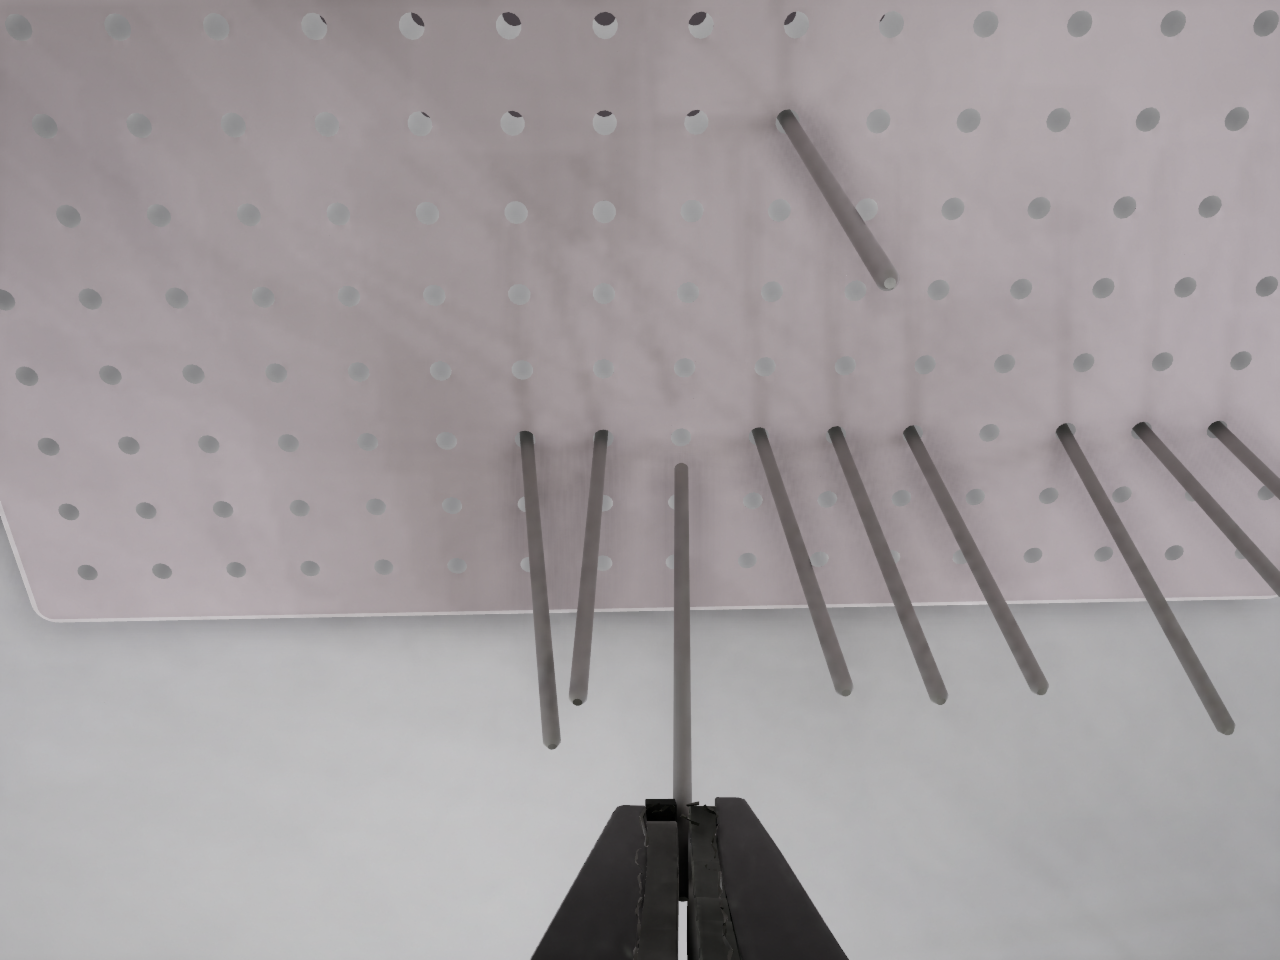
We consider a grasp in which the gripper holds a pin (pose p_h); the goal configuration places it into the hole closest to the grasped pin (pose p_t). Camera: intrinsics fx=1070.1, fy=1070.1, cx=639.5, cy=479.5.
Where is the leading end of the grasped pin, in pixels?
[681, 465]
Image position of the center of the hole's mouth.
[681, 437]
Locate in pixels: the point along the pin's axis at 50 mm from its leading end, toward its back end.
[682, 838]
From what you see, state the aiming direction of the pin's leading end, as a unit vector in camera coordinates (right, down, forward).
[0.03, -0.66, 0.76]
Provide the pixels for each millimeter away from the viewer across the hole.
6.8
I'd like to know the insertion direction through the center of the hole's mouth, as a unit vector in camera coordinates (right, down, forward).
[-0.03, -0.53, 0.85]
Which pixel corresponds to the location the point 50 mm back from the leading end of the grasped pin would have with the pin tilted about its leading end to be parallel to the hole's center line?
[721, 778]
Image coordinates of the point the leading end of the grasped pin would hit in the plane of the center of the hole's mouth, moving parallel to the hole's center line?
[677, 437]
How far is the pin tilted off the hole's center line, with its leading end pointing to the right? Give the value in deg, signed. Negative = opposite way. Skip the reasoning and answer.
5
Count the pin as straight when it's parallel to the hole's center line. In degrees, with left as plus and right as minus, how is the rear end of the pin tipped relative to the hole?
+5°
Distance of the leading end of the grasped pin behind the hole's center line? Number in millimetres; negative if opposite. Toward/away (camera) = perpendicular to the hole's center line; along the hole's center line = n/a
0
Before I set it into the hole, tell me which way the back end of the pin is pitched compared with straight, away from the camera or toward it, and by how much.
Away from the camera by 9°
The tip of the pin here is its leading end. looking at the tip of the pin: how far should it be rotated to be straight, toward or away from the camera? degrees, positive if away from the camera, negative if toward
+9°
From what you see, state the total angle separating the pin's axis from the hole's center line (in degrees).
10°
